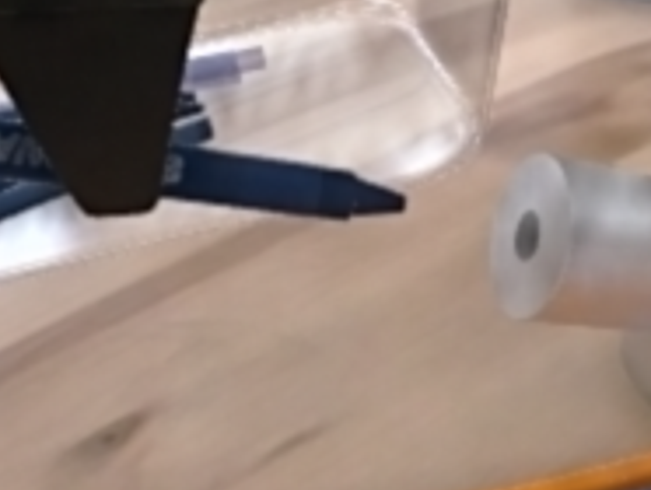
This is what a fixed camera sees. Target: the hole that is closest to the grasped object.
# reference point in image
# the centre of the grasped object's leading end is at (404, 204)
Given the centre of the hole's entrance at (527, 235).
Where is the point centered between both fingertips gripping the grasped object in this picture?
(118, 191)
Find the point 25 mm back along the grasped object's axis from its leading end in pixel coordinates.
(250, 182)
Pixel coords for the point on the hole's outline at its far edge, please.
(515, 233)
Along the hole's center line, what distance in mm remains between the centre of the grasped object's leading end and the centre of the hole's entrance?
22.7 mm
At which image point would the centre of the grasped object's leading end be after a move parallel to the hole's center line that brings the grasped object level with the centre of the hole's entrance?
(529, 224)
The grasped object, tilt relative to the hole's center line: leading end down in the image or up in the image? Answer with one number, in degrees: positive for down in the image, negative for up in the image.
-1
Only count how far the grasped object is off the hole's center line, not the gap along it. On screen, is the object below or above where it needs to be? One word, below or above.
above
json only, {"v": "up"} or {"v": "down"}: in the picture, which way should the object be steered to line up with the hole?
{"v": "down"}
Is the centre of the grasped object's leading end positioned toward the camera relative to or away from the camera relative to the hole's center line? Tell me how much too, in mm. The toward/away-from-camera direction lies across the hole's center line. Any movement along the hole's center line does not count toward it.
0.3 mm toward
